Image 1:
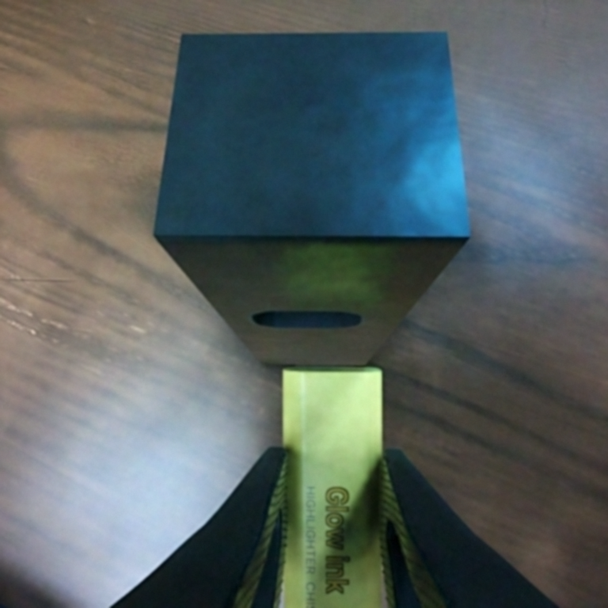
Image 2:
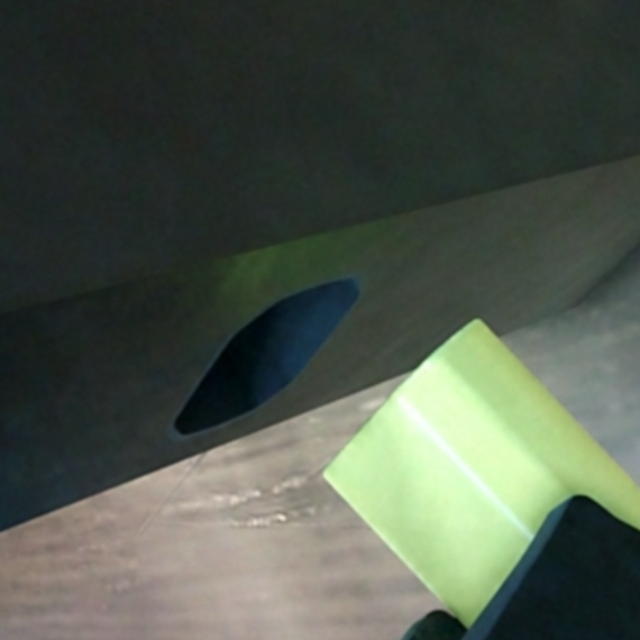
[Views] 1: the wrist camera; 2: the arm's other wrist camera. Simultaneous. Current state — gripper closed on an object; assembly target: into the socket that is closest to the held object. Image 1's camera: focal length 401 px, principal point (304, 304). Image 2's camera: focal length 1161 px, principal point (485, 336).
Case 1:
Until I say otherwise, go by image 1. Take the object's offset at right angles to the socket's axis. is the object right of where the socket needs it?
yes

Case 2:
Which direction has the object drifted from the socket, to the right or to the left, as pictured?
It has drifted to the right.

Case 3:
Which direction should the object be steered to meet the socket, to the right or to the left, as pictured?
It should be steered to the left.

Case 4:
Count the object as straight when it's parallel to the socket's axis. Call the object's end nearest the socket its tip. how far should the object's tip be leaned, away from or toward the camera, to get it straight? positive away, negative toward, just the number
+12.9°

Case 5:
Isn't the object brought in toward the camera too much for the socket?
No

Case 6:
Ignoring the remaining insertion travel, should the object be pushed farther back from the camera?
No.

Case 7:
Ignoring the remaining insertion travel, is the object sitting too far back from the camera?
Yes.
